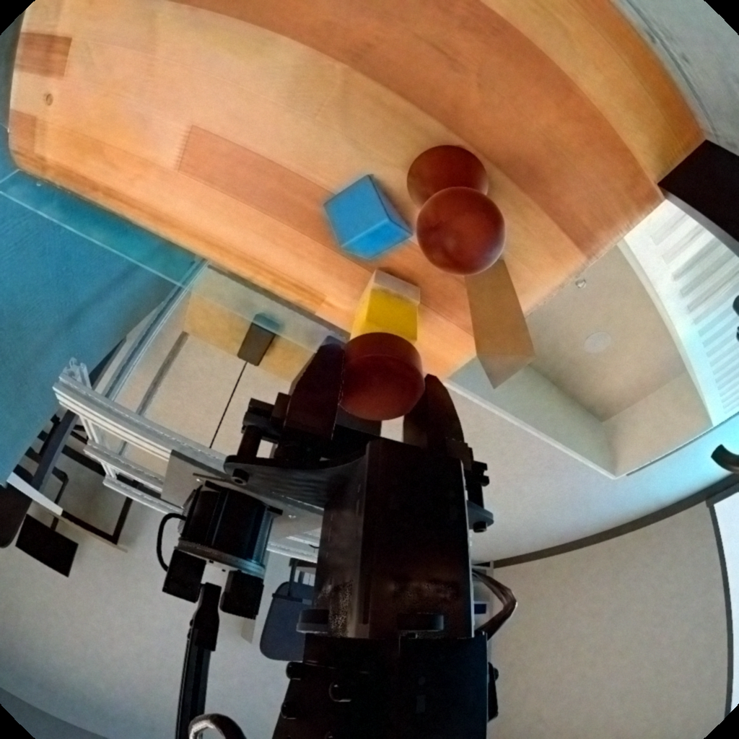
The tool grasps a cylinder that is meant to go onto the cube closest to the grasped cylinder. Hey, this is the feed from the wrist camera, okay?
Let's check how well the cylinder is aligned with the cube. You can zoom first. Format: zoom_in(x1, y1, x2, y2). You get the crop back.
zoom_in(320, 300, 450, 430)
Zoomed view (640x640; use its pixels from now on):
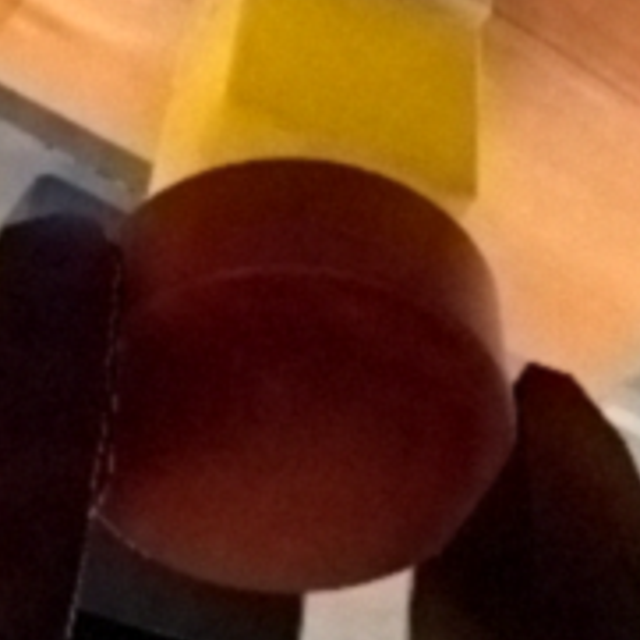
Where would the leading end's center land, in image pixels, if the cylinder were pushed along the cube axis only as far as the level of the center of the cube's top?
(305, 209)
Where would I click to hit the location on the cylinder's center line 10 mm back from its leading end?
(288, 398)
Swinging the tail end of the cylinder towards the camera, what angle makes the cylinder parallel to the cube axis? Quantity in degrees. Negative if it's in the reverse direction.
-8
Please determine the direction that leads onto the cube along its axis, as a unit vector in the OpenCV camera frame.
[0.11, -0.75, 0.65]
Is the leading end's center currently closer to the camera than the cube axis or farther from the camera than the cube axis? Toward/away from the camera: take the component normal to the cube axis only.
Closer
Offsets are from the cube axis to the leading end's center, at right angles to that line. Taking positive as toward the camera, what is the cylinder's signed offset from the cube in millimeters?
+4.7 mm
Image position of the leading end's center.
(290, 327)
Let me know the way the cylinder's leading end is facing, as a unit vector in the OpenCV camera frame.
[0.04, -0.65, 0.76]
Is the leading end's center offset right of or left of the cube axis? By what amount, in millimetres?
0.3 mm right
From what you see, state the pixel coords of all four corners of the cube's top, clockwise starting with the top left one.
(222, 100), (483, 202), (363, 362), (127, 277)
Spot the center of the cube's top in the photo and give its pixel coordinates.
(298, 241)
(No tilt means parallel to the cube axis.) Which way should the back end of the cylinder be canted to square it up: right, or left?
It should be canted left.
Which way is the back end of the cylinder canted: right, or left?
It's canted right.
